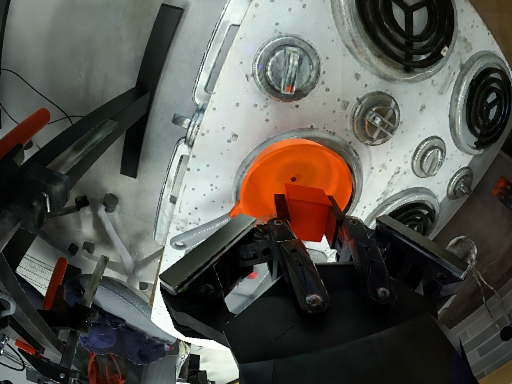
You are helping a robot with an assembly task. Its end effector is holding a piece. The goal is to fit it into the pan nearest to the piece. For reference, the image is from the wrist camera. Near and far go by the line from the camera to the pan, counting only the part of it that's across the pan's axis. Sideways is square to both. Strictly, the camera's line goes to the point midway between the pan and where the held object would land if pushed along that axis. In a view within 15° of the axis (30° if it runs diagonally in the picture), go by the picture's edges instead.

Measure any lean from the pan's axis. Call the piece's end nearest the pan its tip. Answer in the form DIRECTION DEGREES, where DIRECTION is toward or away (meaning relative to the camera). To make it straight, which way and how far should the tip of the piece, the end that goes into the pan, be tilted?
toward 13

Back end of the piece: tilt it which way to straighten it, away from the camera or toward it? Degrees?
Away from the camera, 13°

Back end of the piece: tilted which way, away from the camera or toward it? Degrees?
Toward the camera, 13°

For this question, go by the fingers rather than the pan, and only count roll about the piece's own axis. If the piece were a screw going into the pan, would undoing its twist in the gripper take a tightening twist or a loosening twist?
It would take a loosening twist of 8 degrees.
